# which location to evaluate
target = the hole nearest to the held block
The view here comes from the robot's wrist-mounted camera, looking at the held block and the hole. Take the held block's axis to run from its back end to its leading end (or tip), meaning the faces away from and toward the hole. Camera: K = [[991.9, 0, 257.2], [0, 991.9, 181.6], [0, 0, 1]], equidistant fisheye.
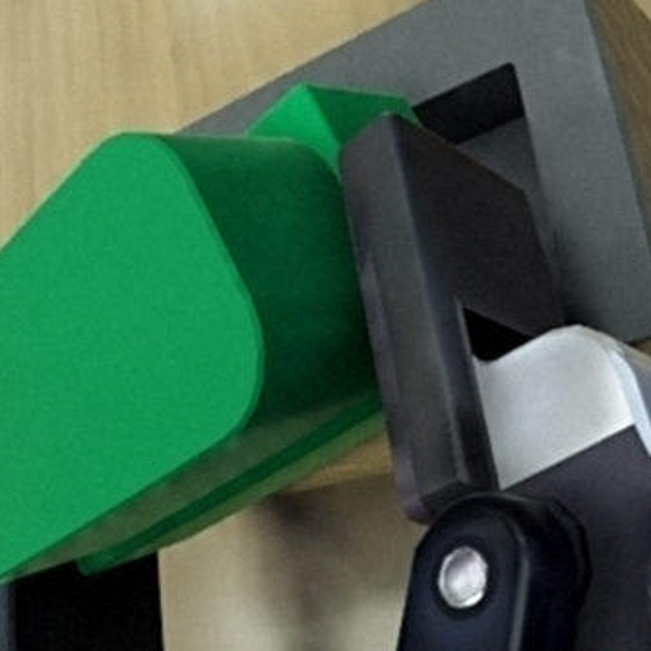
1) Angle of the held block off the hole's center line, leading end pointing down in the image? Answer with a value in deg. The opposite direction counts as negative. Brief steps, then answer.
Leading end at x=280, y=345
30 mm back along its center line: x=99, y=382
If it were straight, that would be at x=92, y=294
The difference has a component of 80.2 px down in the image
At about 9.6 px/mm, that's 80.2 / 9.6 = 8.4 mm
Its back end leans asin(8.4 / 30) = 16° that way, so its leading end points up in the image
So: -16
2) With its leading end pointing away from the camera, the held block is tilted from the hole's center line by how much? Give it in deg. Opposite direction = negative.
7
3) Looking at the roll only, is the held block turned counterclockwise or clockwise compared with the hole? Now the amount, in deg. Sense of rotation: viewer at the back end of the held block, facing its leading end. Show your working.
Across its leading end, its midline runs from x=227, y=238 to x=337, y=456
Matched to the hole, that would run from x=246, y=226 to x=315, y=465
So it's rolled about 13° counterclockwise
So: counterclockwise, 13 deg
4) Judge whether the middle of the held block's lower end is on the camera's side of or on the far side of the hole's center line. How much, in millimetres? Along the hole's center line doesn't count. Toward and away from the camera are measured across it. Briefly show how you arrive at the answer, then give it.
Leading end at x=280, y=345, hole at x=329, y=256
Gap along the axis ≈ 9.9 mm
Pushed straight in, it lands at x=329, y=357
Its miss has a component of 31.3 px towards the camera
Scale that way ≈ 5.71 px/mm
Offset = 31.3 / 5.71 = 5.5 mm
So: camera's side, 5.5 mm
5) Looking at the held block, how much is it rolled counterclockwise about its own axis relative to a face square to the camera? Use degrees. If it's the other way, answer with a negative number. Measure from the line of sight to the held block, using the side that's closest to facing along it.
18
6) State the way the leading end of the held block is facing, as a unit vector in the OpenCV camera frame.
[0.64, -0.01, 0.77]
